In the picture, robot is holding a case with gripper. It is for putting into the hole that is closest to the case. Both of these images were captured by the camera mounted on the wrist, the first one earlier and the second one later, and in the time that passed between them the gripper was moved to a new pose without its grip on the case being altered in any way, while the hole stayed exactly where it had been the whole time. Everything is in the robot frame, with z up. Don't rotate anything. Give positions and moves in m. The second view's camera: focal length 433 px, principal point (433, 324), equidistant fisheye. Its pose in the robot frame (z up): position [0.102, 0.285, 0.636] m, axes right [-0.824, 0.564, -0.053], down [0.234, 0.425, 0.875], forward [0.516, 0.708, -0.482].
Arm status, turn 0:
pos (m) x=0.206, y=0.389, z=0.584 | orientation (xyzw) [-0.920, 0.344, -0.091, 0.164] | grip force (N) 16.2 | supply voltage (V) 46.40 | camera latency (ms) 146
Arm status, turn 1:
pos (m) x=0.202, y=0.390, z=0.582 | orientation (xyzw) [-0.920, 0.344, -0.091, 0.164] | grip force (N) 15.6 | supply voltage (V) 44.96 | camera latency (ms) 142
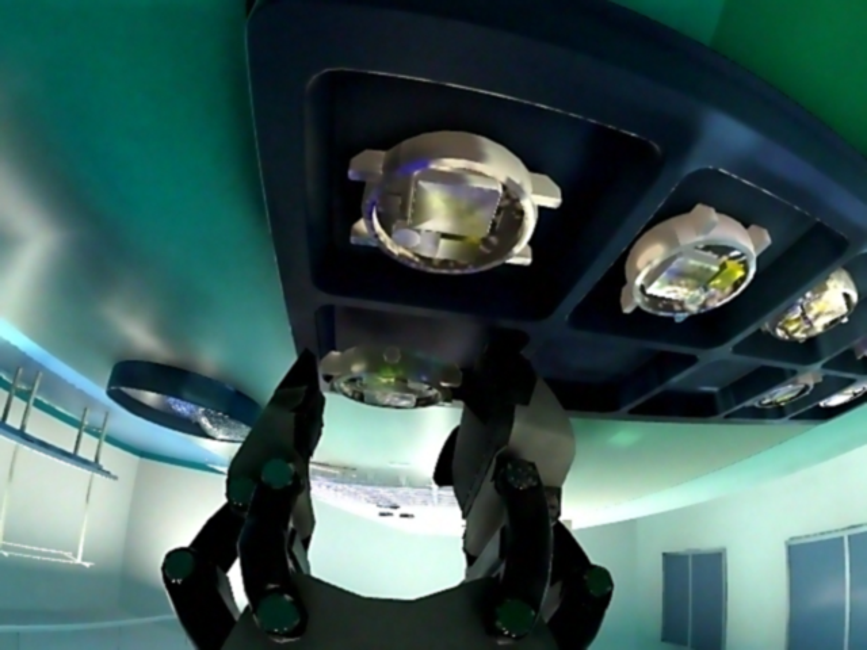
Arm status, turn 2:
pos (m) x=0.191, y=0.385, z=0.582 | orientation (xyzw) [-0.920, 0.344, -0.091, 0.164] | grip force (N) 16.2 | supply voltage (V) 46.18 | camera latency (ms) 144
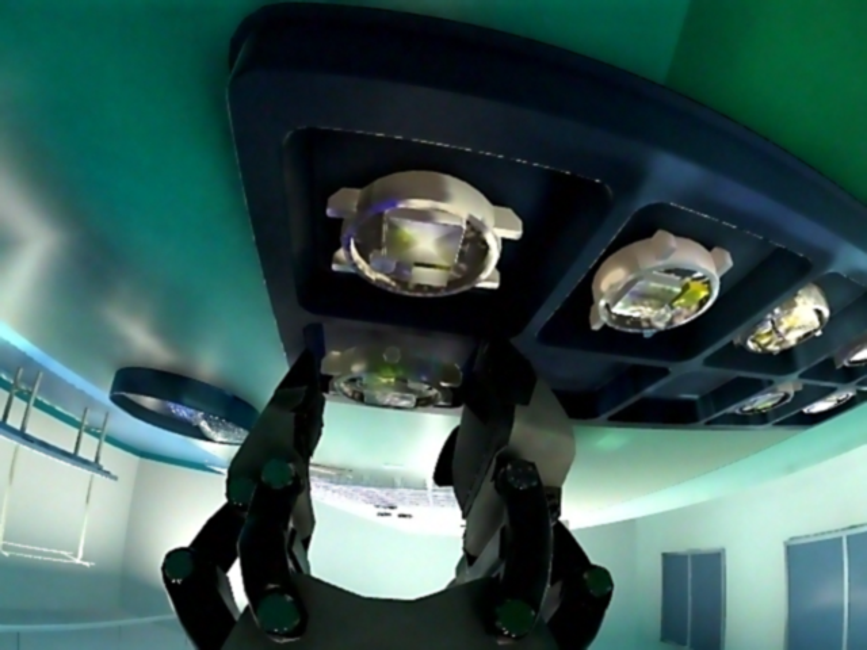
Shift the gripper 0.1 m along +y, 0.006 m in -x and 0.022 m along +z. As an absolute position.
x=0.185, y=0.485, z=0.604
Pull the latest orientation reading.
[-0.920, 0.344, -0.091, 0.164]
